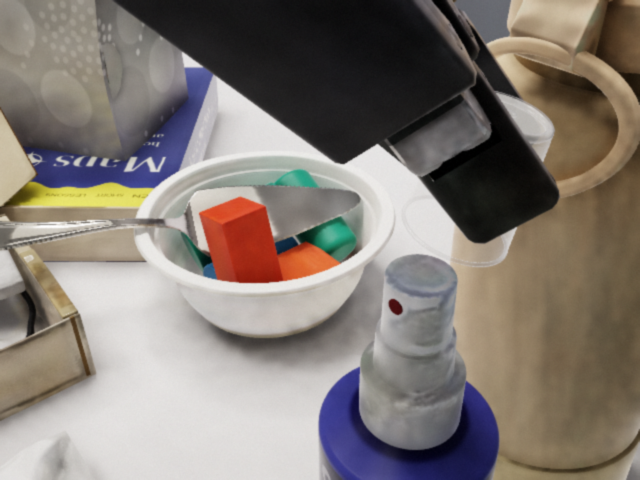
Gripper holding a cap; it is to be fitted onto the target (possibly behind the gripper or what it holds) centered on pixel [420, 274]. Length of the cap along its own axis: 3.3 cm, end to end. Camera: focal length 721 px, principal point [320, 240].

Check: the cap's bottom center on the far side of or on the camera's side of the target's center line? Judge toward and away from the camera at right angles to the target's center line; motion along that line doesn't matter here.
Far side

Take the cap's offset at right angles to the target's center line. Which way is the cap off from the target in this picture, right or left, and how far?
Right, 6.8 mm

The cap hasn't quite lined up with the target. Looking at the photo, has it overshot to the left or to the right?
It has overshot to the right.

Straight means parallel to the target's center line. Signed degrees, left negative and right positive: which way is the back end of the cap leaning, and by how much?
+16°

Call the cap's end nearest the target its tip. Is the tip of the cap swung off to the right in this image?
No.

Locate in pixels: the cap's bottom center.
[454, 230]

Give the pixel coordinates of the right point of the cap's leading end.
[507, 249]

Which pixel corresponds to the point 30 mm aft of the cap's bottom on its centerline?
[504, 124]

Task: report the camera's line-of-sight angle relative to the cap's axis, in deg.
60°

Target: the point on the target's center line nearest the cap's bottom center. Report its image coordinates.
[422, 253]

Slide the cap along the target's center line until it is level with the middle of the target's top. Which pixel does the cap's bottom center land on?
[451, 251]

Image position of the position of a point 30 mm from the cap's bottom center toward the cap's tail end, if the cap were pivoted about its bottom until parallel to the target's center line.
[467, 118]
